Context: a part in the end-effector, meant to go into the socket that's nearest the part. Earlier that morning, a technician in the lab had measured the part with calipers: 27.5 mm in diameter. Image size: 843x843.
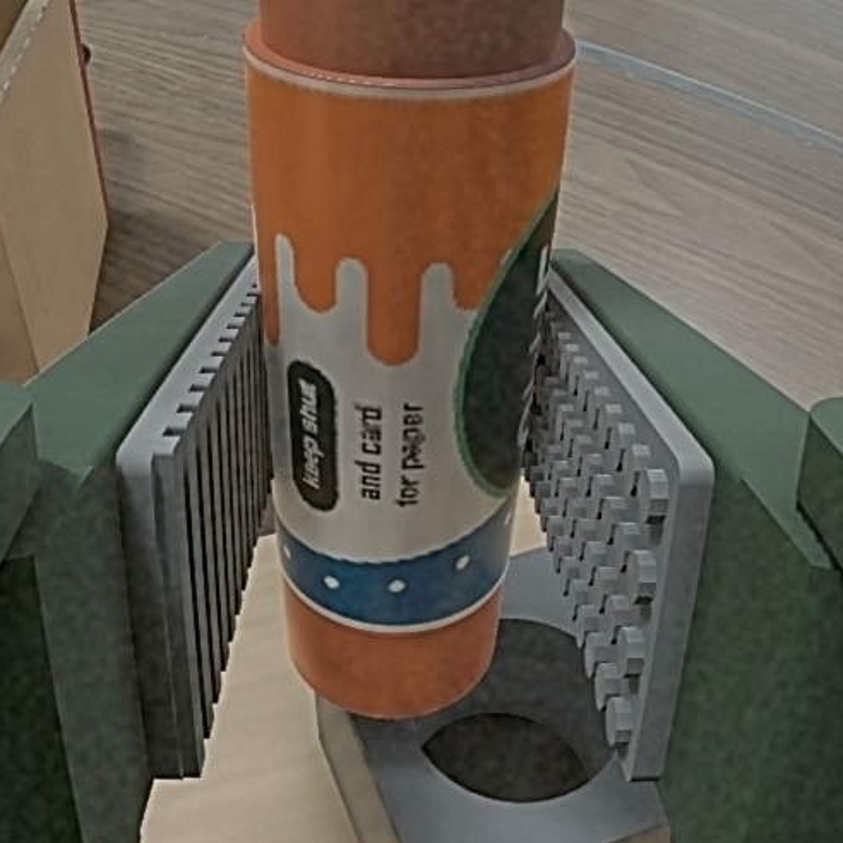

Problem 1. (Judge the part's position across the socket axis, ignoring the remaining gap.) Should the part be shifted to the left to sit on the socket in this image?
No
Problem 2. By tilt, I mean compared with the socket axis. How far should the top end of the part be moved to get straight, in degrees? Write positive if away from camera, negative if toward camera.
-4°
